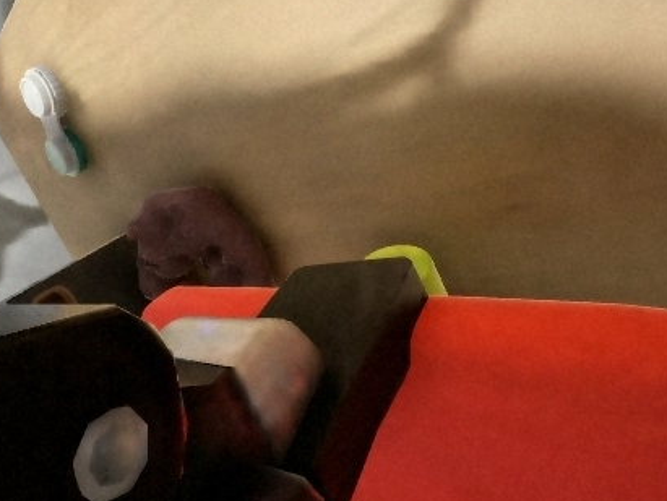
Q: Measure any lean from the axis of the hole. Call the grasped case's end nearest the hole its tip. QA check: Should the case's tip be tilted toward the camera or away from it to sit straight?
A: The tip should be tilted 4° away from the camera.

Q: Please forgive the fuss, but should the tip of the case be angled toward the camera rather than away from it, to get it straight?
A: No

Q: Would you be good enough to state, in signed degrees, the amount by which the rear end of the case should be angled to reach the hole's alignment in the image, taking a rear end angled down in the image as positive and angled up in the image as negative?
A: -4°

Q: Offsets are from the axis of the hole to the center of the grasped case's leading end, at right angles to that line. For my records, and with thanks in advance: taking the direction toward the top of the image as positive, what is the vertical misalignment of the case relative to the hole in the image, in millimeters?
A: -5.6 mm

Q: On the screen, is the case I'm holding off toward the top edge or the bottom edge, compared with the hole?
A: bottom

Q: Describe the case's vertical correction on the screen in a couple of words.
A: Move it up
